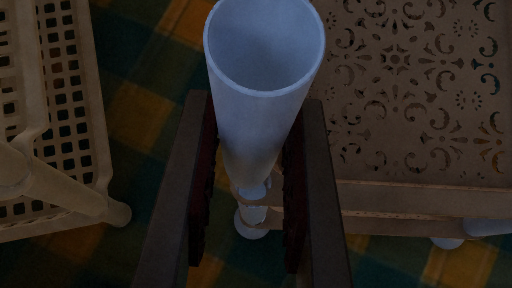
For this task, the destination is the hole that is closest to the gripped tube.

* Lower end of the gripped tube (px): (247, 169)

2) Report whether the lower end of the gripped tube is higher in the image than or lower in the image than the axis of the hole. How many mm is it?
0.5 mm lower
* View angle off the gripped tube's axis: 9 degrees
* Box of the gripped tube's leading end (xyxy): [227, 150, 267, 189]

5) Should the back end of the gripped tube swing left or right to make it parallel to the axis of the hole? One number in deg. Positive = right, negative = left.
-1
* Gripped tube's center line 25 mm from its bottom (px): (249, 157)
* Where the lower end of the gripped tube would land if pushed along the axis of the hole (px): (247, 182)

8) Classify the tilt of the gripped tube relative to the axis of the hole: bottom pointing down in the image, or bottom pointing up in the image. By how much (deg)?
1 degree up
